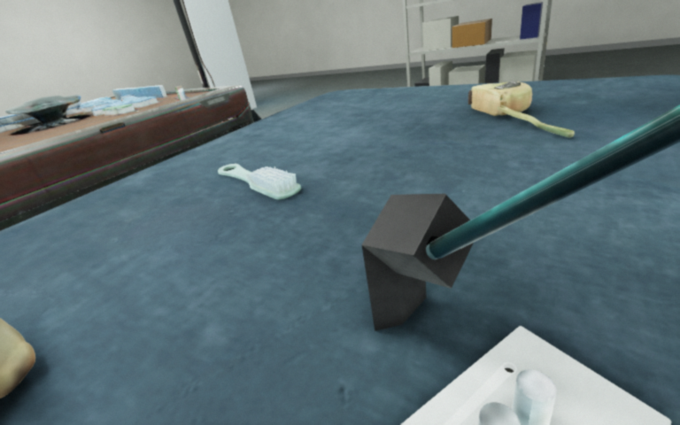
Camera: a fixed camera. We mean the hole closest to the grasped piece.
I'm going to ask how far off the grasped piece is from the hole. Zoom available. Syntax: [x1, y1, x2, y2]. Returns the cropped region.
[390, 190, 500, 300]
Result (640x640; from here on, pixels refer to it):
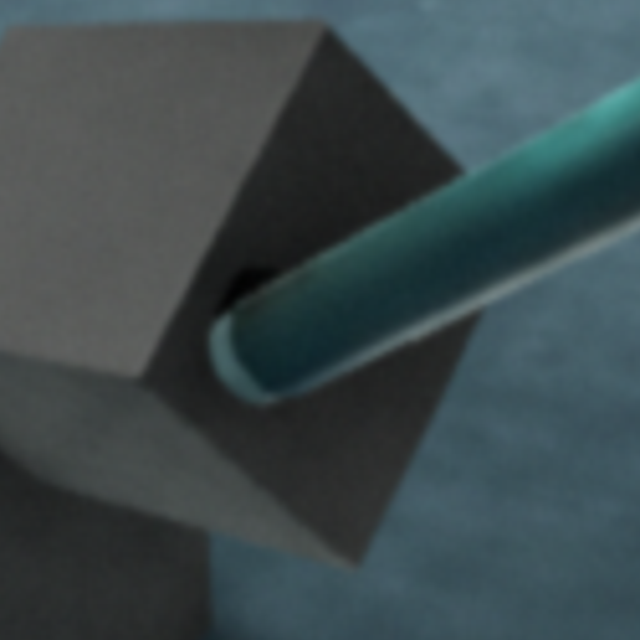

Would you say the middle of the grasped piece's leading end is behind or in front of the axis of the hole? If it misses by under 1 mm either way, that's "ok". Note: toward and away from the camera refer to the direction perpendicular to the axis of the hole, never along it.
In front

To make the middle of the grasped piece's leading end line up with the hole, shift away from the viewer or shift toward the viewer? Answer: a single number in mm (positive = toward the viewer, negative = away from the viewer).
-3.5

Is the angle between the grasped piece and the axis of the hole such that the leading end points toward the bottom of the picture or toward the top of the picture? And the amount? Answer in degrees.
28 deg down

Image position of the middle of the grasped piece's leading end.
(239, 362)

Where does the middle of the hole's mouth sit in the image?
(257, 320)

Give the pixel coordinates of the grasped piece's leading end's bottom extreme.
(249, 407)

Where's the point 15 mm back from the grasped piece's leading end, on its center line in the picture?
(402, 278)

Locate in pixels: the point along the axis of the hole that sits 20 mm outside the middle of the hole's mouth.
(493, 357)

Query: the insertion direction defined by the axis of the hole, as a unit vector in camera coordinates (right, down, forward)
[-0.50, -0.03, 0.86]

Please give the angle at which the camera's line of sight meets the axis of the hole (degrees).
46

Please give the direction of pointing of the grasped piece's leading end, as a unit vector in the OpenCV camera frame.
[-0.49, 0.45, 0.75]

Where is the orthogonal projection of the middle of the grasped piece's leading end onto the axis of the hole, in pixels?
(282, 324)

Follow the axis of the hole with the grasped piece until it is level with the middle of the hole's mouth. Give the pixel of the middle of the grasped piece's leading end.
(215, 358)

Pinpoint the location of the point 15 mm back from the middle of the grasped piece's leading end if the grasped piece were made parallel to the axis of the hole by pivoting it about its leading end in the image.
(414, 394)
